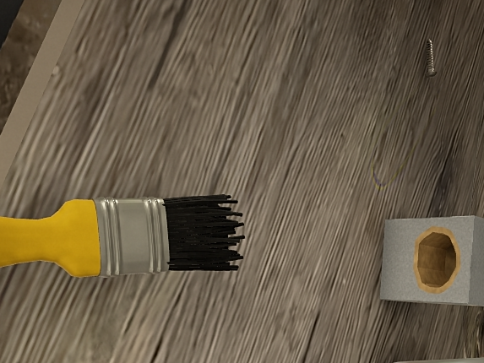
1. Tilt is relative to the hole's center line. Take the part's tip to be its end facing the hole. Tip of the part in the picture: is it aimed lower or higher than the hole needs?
higher
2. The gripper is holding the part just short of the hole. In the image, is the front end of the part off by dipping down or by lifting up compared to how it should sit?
up
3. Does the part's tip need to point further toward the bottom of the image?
Yes
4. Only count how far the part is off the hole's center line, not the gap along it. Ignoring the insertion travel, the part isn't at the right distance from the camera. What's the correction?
Move it farther from the camera.
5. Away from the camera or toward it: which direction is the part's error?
Toward the camera.
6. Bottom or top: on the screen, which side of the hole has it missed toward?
bottom
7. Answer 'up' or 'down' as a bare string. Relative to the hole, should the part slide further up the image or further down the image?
up
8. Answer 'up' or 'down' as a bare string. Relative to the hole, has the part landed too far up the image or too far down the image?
down
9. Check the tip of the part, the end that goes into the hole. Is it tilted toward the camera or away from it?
Toward the camera
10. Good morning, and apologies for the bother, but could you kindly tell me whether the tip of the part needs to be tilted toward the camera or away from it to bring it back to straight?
Away
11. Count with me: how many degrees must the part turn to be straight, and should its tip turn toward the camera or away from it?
10 degrees, away from the camera.
